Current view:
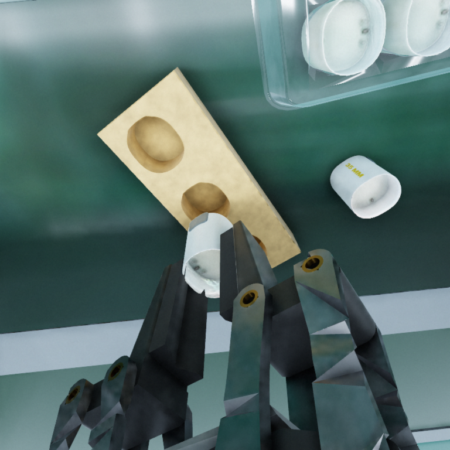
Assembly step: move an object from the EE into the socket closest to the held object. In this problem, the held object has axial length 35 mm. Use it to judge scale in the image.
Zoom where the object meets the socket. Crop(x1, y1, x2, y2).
crop(150, 160, 290, 300)
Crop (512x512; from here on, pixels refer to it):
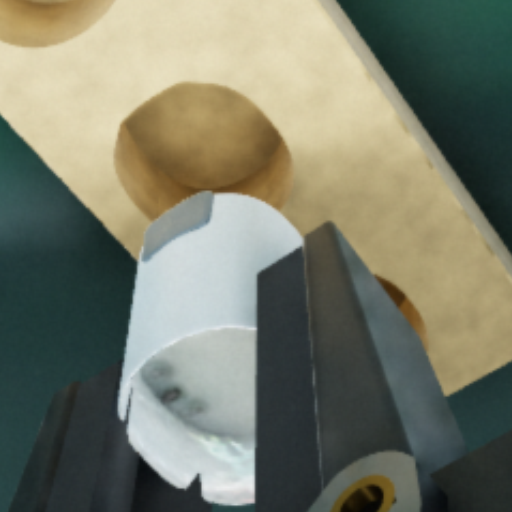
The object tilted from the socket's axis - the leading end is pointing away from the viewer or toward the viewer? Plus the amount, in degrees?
1 degree away
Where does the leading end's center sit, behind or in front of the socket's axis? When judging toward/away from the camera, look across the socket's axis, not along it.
Behind
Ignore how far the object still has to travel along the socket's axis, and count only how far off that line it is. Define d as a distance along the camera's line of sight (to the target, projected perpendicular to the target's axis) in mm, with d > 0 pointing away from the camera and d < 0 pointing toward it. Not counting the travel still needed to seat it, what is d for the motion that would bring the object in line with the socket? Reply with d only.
-6.9
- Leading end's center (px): [229, 270]
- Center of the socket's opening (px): [203, 166]
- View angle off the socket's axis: 28 degrees
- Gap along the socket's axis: 22.0 mm
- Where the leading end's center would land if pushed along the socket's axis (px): [226, 201]
